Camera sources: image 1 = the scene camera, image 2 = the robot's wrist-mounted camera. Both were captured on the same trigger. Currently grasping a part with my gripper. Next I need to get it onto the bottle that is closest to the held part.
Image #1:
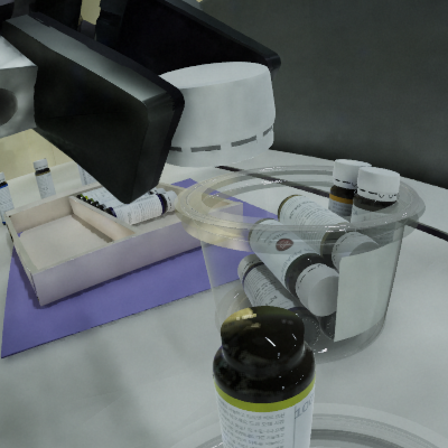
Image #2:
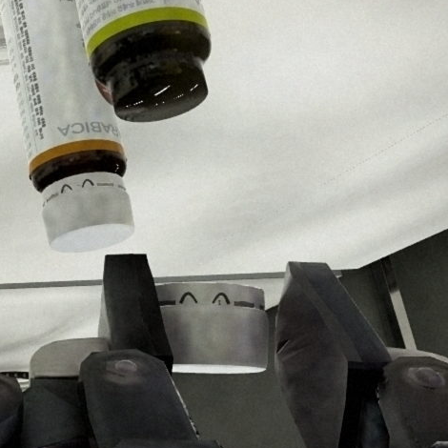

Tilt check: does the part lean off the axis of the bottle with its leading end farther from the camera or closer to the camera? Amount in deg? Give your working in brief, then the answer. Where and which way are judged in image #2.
If it were straight, the part would be seen about 78° from end-on
It's seen about 82° from end-on
Its tail end leans 82 - 78 = 4° farther from the camera, so its leading end points closer to the camera
Answer: closer, 4°
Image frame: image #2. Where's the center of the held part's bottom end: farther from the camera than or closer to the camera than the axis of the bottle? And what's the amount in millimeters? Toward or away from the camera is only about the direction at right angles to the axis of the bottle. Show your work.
Image #2: leading end at [203, 290], bottle at [161, 102]
Image #1: leading end at [215, 144], bottle at [262, 327]
Let g be the gap along the axis, d the offset away from image #2's camera, and s the offset to the right in image #2
s ≈ -0.3 mm
In image #2 it looks 33.3 mm out along the axis: 0.92 g + 0.39 d = 33.3
In image #1 it looks -5.8 mm across the axis (right is positive): 0.94 d + 0.35 s = -5.8
Solving: g = 38.8 mm, d = -6.1 mm
Answer: closer, 6.1 mm
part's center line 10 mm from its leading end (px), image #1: [207, 92]
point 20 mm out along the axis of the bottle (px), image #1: [256, 240]
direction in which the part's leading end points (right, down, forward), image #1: [0.15, 0.68, 0.72]
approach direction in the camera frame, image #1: [0.12, 0.83, 0.54]
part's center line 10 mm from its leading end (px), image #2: [203, 348]
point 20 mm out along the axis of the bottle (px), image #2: [184, 199]
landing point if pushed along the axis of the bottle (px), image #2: [156, 90]
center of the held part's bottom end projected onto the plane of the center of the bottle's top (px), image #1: [235, 324]
